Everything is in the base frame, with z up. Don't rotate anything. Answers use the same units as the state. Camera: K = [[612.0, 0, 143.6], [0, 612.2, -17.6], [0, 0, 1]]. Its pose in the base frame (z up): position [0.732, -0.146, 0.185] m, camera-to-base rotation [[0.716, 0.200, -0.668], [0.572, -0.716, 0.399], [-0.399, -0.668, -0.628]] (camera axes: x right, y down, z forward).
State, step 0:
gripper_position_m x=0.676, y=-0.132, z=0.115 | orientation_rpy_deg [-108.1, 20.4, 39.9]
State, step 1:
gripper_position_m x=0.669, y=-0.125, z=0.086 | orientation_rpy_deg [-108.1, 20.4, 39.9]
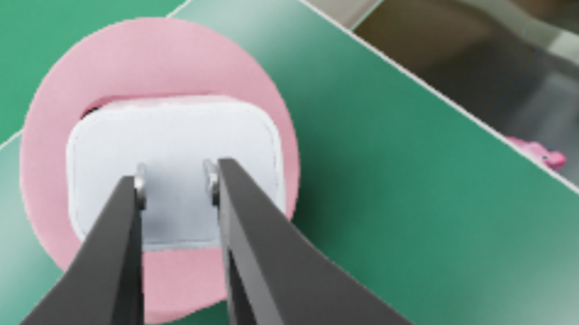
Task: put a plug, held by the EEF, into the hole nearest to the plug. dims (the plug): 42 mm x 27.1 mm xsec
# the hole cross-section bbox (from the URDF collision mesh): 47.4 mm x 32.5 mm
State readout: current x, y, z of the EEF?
x=0.669, y=-0.125, z=0.086

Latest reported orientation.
[-108.1, 20.4, 39.9]

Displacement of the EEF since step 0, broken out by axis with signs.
x=-0.007, y=0.007, z=-0.029

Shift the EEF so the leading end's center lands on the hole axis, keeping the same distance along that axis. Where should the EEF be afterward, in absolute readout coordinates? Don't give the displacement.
x=0.669, y=-0.125, z=0.086

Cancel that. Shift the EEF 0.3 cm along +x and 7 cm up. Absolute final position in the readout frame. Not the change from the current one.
x=0.672, y=-0.125, z=0.156
